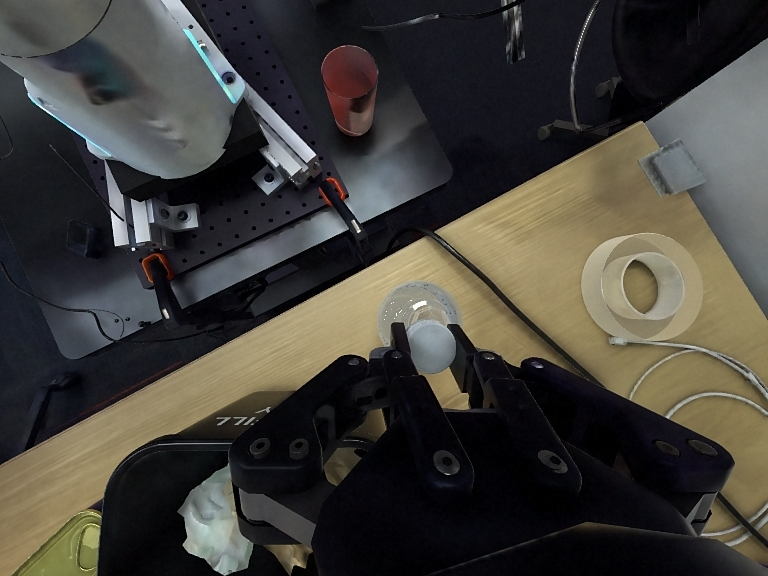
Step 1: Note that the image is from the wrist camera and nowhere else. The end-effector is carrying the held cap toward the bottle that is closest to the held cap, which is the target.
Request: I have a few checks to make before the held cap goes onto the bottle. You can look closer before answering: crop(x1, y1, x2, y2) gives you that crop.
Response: crop(370, 260, 500, 390)
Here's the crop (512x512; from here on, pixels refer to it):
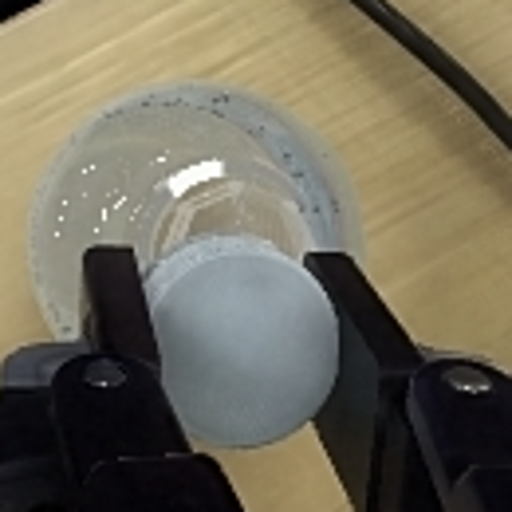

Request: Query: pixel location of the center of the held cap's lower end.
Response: [223, 331]

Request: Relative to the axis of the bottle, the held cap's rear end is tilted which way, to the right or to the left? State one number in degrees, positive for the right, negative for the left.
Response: 0

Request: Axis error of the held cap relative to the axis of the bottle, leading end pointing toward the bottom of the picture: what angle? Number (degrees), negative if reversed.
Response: -4

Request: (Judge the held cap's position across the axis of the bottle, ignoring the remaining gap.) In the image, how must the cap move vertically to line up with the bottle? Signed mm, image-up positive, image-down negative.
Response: +9.8 mm

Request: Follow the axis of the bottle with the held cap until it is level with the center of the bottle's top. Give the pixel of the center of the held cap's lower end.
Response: [213, 324]

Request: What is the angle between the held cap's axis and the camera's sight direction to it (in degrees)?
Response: 15°

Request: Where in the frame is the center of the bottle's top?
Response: [244, 258]

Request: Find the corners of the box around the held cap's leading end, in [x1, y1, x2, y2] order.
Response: [123, 230, 323, 431]

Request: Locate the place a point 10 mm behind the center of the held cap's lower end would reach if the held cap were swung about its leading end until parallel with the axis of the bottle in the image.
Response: [237, 340]

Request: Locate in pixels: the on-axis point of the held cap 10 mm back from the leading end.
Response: [237, 345]
